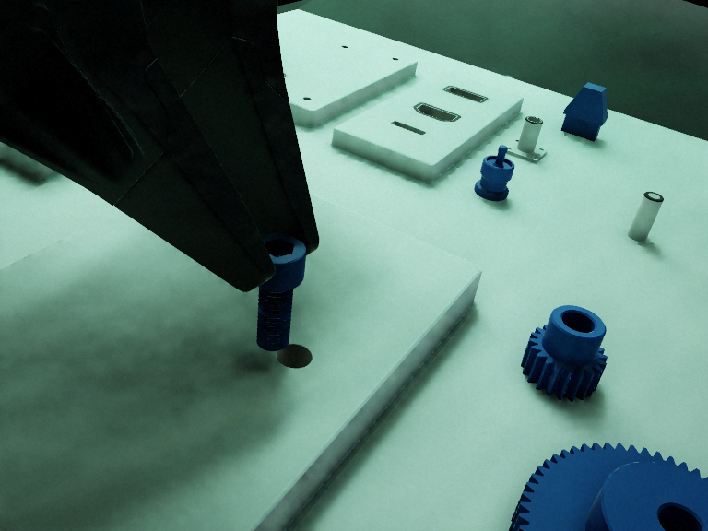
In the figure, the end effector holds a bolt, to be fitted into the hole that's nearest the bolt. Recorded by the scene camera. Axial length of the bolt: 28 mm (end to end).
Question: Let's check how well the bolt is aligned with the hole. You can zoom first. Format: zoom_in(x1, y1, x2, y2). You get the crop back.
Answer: zoom_in(170, 240, 330, 400)
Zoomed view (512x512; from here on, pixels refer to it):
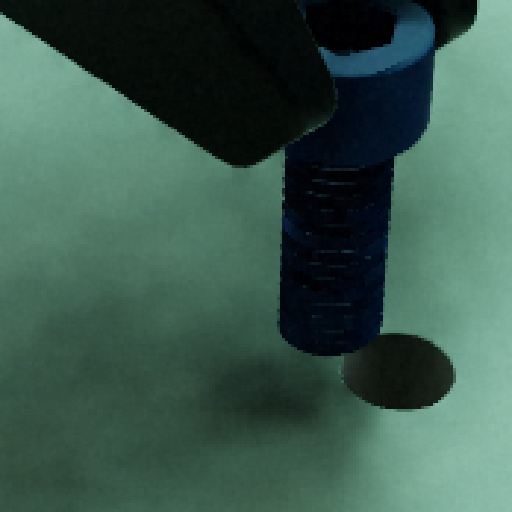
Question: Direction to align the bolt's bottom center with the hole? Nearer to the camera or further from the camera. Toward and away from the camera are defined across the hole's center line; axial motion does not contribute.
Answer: Further
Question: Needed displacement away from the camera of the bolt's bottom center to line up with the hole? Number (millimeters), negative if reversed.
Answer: 1
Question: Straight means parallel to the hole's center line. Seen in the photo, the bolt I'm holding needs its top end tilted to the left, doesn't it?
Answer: No
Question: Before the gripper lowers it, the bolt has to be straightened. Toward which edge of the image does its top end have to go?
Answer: Right
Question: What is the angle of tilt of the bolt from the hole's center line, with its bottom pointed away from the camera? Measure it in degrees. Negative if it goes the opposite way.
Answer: 0.9
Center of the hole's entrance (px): (398,370)
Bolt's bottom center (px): (329,325)
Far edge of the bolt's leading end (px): (334,291)
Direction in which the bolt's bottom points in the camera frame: [-0.11, 0.81, 0.57]
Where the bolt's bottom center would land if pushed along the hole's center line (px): (324,373)
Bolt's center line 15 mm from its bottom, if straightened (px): (346,172)
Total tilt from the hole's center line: 2.1 degrees
